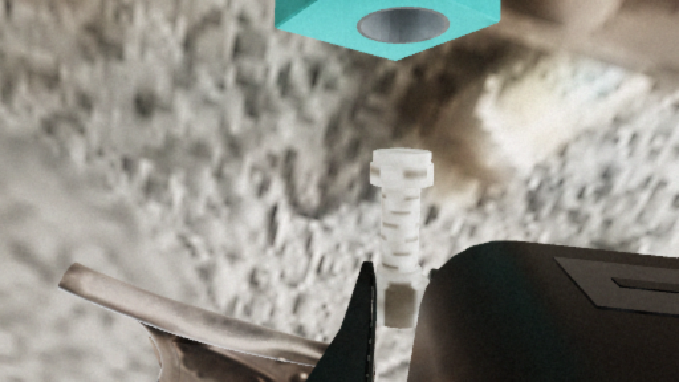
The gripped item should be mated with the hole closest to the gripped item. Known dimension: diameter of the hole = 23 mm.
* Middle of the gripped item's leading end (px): [402, 149]
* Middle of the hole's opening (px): [402, 27]
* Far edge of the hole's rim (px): [402, 42]
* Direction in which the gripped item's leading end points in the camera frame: [0.00, -0.98, -0.19]
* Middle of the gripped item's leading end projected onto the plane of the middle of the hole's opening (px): [404, 37]
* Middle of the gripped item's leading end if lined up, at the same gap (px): [400, 145]

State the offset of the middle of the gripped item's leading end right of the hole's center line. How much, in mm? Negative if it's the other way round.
1

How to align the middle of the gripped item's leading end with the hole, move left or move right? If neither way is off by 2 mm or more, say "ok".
ok

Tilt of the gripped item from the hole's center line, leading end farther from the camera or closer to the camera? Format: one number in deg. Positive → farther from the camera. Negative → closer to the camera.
-12.8

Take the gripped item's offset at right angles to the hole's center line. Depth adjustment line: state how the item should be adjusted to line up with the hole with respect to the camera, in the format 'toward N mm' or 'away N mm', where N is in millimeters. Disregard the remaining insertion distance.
toward 8 mm

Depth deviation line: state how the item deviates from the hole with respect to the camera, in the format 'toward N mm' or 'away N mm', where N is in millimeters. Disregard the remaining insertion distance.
away 8 mm

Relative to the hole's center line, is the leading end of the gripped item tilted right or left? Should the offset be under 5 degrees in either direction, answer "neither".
neither
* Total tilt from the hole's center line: 12.8 degrees
